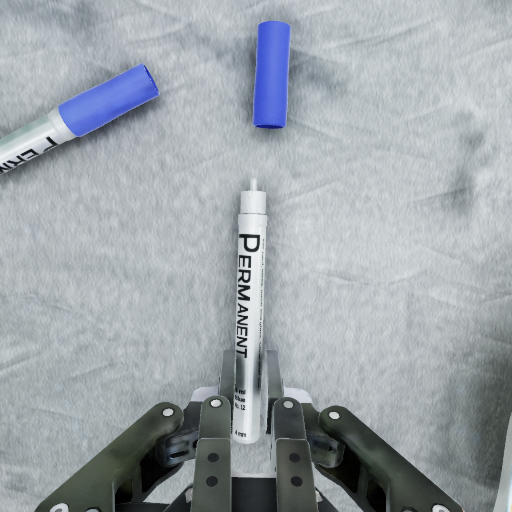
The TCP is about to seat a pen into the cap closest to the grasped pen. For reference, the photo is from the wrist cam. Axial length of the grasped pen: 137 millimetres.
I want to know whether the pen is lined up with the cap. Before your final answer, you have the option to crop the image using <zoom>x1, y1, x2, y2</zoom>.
<zoom>160, 80, 340, 260</zoom>
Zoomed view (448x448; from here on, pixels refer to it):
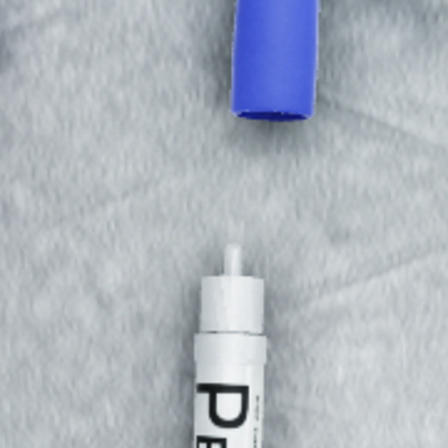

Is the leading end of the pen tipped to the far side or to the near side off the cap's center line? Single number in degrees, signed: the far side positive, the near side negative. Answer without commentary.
+9

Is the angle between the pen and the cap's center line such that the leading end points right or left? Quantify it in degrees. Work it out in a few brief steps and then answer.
Leading end at (233, 242)
30 mm back along its center line: (229, 387)
If it were straight, that would be at (227, 385)
The difference has a component of 2.3 px right
At about 4.76 px/mm, that's 2.3 / 4.76 = 0.5 mm
Its tail end leans asin(0.5 / 30) = 1° that way, so its leading end points left
=> left, 1 degree
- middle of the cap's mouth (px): (271, 116)
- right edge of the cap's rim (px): (307, 117)
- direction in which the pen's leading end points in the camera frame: [0.03, -1.00, -0.04]

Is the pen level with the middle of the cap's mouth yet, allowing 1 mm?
no
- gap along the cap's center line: 24.9 mm
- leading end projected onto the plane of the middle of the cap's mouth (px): (239, 116)
